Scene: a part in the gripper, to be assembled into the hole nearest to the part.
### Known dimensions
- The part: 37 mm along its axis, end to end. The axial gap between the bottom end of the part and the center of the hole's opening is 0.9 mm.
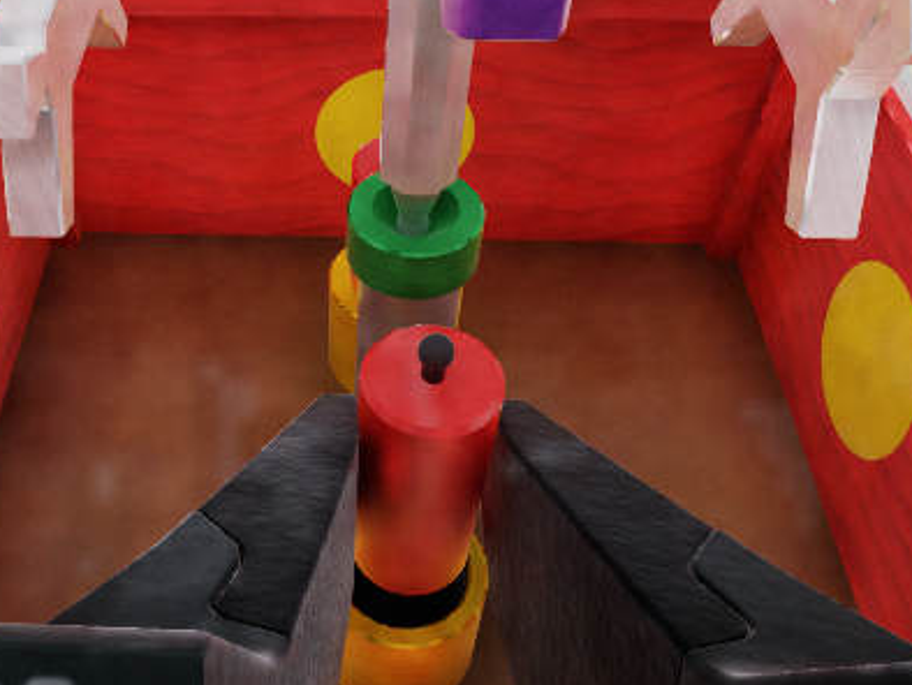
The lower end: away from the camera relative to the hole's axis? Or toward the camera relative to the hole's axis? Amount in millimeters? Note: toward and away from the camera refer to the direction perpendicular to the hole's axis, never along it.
away, 2.6 mm
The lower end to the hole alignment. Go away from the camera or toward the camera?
toward
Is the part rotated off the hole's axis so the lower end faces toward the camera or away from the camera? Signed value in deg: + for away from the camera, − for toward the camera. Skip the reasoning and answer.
0
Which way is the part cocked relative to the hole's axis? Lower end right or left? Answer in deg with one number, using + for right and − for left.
-1
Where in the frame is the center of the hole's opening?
(403, 566)
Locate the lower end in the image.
(408, 543)
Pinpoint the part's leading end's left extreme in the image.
(350, 535)
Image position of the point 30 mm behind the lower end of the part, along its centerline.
(431, 387)
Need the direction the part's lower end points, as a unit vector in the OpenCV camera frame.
[0.01, 0.68, 0.74]
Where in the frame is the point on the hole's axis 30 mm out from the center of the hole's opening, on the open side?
(420, 411)
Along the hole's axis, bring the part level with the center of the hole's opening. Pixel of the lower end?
(408, 547)
